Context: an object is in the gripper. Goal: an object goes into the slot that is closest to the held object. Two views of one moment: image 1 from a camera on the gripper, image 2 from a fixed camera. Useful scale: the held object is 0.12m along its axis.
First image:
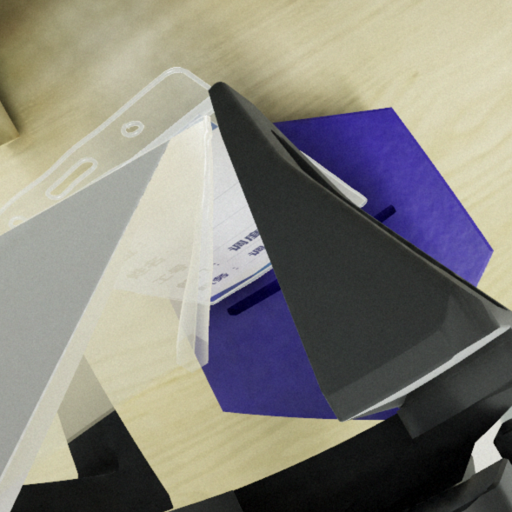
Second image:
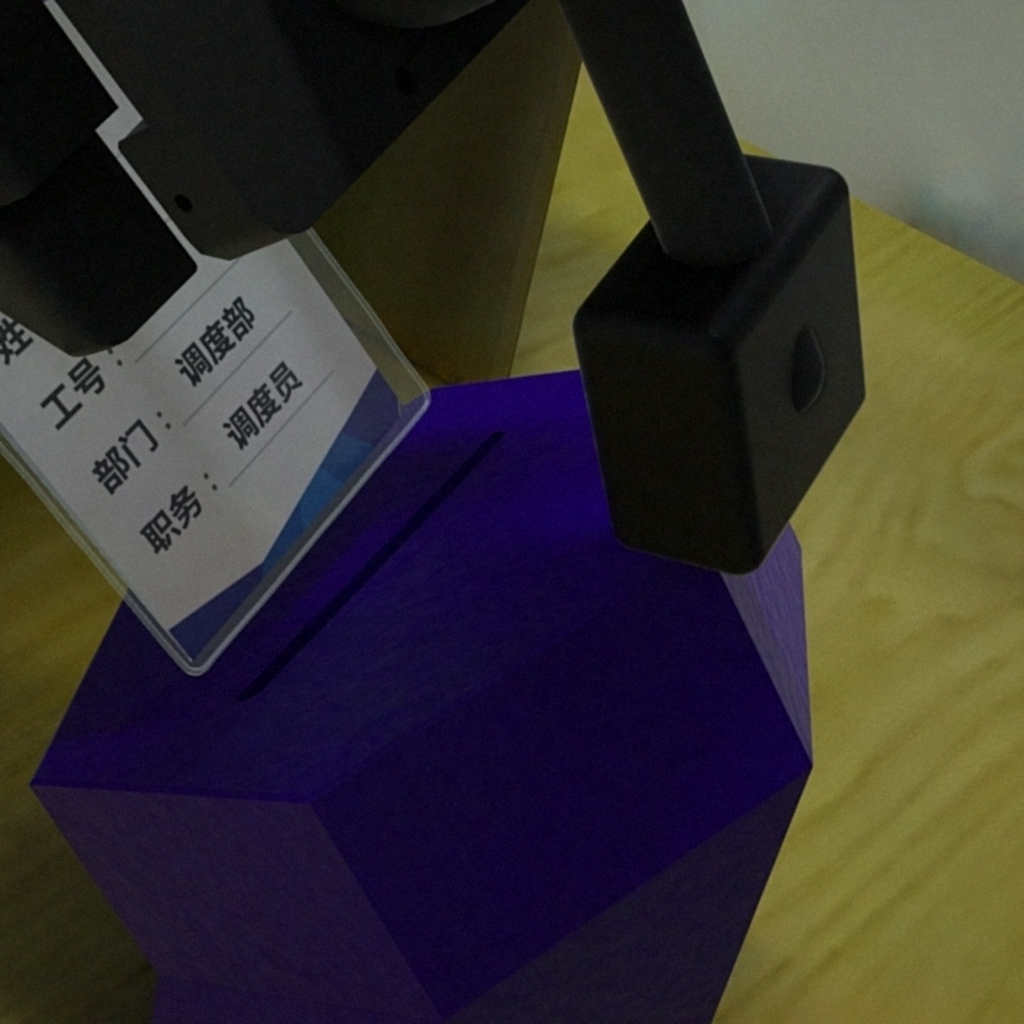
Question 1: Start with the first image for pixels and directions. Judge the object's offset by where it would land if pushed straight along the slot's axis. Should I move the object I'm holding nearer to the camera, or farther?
I should move it nearer.
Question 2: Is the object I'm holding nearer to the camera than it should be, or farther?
It's farther than it should be.
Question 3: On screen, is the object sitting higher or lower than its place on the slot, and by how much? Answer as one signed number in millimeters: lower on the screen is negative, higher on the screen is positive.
+1 mm
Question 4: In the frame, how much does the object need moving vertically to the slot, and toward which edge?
1 mm, toward the bottom edge
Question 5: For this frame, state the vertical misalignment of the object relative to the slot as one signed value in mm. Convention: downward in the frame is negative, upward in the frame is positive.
+1 mm
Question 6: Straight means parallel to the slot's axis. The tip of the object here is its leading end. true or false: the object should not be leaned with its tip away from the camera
false
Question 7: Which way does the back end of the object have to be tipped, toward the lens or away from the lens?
Toward the lens
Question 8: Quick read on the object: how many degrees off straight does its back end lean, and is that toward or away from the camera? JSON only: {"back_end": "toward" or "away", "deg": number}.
{"back_end": "away", "deg": 8}
